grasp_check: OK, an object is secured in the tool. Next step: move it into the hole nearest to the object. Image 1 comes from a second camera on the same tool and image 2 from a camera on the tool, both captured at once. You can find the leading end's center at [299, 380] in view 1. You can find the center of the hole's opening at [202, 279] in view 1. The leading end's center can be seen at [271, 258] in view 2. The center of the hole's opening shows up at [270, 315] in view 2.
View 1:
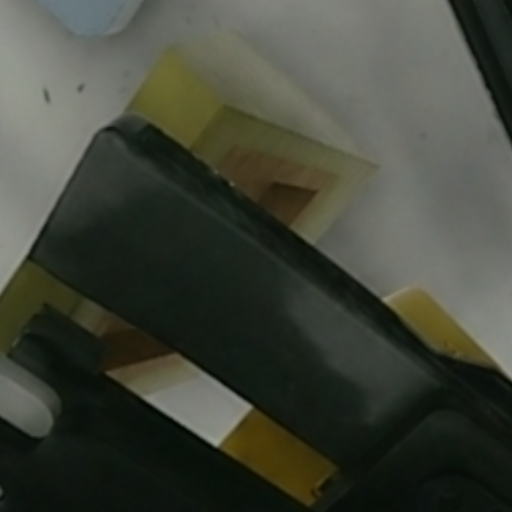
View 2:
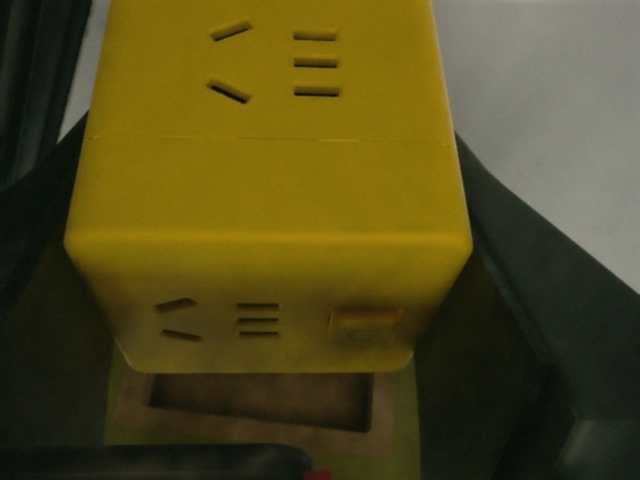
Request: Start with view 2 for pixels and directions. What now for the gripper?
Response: Twist the object 7° clockwise, as seen from its rear end. Then slide it straight in.
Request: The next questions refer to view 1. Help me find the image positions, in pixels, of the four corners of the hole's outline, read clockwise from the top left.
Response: [227, 171], [319, 190], [185, 350], [65, 382]
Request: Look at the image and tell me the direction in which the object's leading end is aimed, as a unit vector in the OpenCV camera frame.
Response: [-0.69, -0.72, 0.08]
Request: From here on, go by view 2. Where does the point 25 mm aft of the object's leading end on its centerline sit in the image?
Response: [272, 201]
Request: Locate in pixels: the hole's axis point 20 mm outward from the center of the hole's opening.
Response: [271, 285]
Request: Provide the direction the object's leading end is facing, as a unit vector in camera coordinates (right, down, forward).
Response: [-0.08, 0.50, 0.86]
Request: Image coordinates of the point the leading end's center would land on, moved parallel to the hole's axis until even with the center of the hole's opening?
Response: [270, 316]
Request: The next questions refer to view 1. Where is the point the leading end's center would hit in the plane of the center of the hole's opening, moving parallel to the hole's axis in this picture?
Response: [202, 279]
